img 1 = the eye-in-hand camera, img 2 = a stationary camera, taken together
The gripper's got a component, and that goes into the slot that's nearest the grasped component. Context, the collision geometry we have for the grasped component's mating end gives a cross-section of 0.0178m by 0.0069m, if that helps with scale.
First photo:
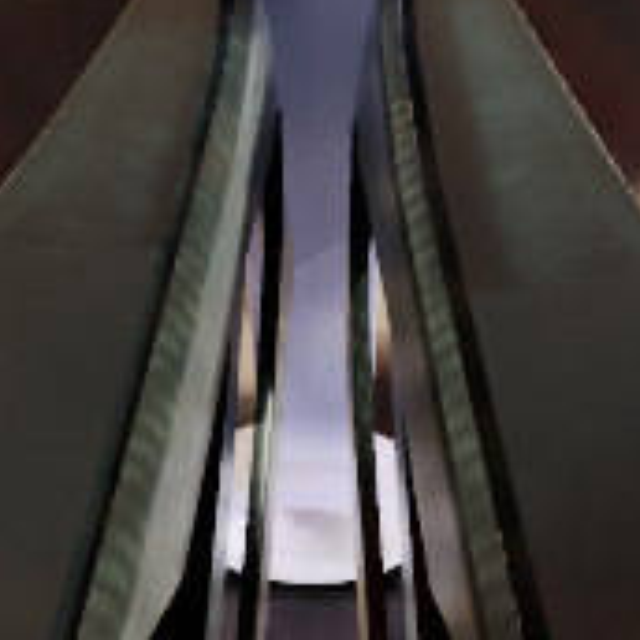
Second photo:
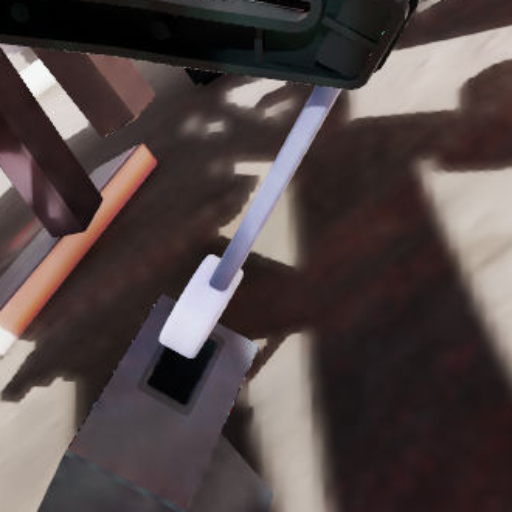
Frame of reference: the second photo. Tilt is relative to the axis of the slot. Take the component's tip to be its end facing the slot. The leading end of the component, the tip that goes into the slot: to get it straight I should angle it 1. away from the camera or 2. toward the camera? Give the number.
1
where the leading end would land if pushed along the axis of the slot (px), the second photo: (173, 357)
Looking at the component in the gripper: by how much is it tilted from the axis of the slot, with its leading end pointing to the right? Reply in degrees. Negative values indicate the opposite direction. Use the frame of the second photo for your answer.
-0.9
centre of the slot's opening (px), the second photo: (183, 362)
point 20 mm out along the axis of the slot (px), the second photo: (225, 284)
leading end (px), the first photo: (310, 551)
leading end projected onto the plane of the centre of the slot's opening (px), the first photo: (305, 567)
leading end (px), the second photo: (180, 344)
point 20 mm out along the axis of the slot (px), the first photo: (332, 444)
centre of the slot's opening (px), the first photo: (305, 548)
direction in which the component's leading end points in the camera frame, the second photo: [-0.48, 0.70, 0.53]
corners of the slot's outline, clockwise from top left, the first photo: (190, 502), (416, 508), (423, 591), (189, 586)
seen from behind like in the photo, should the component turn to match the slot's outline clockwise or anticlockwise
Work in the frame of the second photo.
anticlockwise
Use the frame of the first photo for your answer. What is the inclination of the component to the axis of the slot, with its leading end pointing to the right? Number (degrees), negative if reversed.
6.7
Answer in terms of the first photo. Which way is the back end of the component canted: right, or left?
It's canted left.
